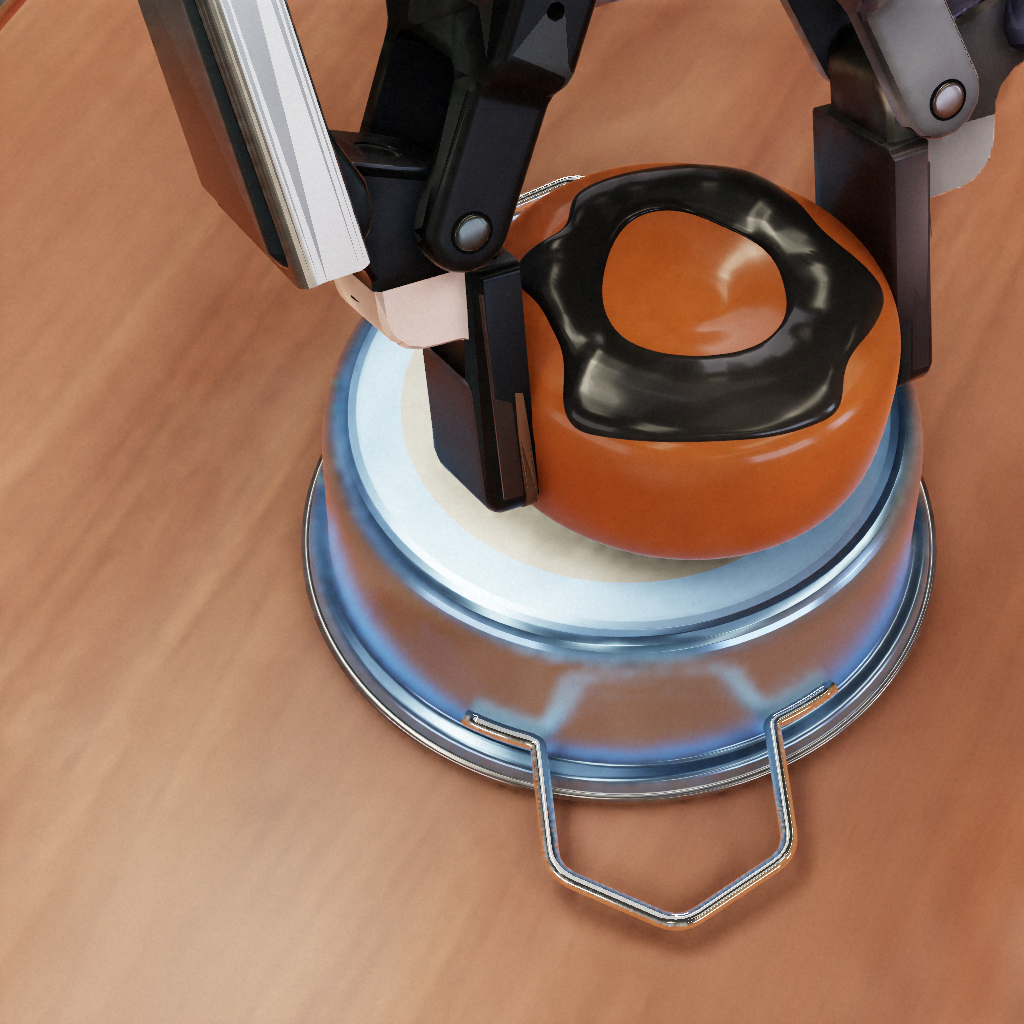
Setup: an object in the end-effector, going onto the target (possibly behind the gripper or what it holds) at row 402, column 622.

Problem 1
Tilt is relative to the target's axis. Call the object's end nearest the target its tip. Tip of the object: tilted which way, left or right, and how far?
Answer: 4° to the left

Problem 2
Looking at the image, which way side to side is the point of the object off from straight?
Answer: Left

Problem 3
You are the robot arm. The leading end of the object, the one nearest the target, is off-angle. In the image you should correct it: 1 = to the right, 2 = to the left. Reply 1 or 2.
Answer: 1

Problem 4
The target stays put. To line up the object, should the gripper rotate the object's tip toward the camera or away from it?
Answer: Rotate the tip 4° away from the camera.

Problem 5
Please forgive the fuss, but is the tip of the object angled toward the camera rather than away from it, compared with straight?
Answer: Yes

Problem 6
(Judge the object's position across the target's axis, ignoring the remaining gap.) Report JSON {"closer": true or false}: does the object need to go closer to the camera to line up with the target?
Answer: {"closer": false}

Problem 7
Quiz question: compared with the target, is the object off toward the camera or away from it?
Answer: Toward it

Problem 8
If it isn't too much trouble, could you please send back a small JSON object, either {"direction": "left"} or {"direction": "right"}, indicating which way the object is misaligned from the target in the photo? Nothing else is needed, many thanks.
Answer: {"direction": "right"}

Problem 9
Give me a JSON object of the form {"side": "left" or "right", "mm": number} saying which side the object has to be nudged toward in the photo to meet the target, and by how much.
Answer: {"side": "left", "mm": 7.4}
